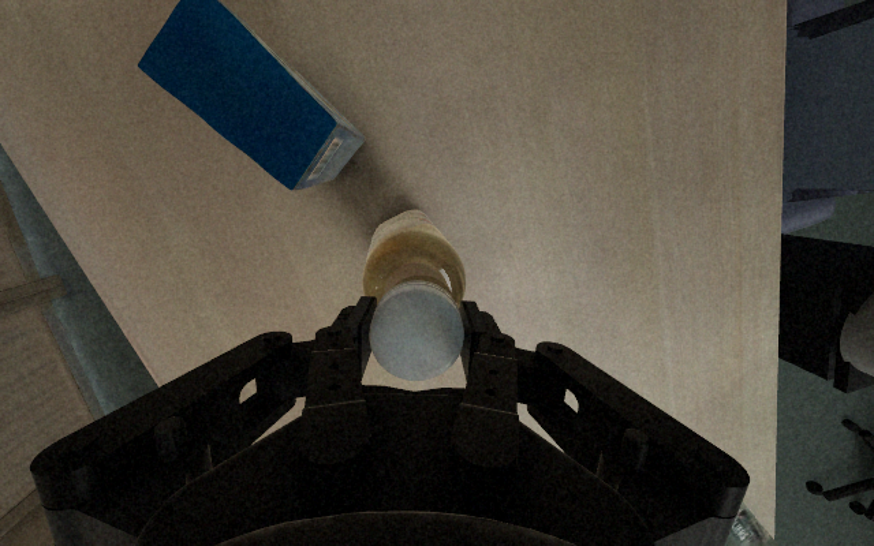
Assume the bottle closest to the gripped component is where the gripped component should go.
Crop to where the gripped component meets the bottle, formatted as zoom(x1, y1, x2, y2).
zoom(340, 230, 510, 400)
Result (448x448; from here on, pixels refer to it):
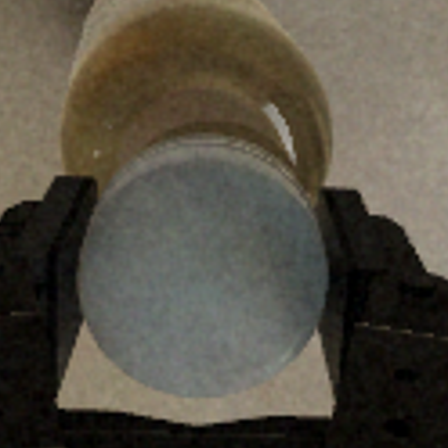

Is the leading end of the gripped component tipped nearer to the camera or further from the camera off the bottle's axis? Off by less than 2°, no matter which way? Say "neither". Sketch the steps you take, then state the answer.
If it were straight, the gripped component would be seen about 25° from end-on
It's seen about 18° from end-on
Its rear end leans 25 - 18 = 7° nearer to the camera, so its leading end points further from the camera
Final answer: Further

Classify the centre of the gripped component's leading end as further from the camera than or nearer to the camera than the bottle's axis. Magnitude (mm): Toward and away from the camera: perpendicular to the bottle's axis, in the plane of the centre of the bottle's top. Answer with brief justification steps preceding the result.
Leading end at [204, 246], bottle at [210, 212]
Gap along the axis ≈ 4.9 mm
Pushed straight on, it lands at [202, 235]
Its miss has a component of 21.0 px further from the camera
Scale that way ≈ 5.02 px/mm
Offset = 21.0 / 5.02 = 4.2 mm
Final answer: Further, 4.2 mm

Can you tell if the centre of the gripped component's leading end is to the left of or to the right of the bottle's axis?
Left
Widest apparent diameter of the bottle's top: 195 px
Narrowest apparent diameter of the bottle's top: 178 px
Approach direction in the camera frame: [-0.11, -0.27, 0.96]
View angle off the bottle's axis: 22°
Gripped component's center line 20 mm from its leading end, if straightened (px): [211, 298]
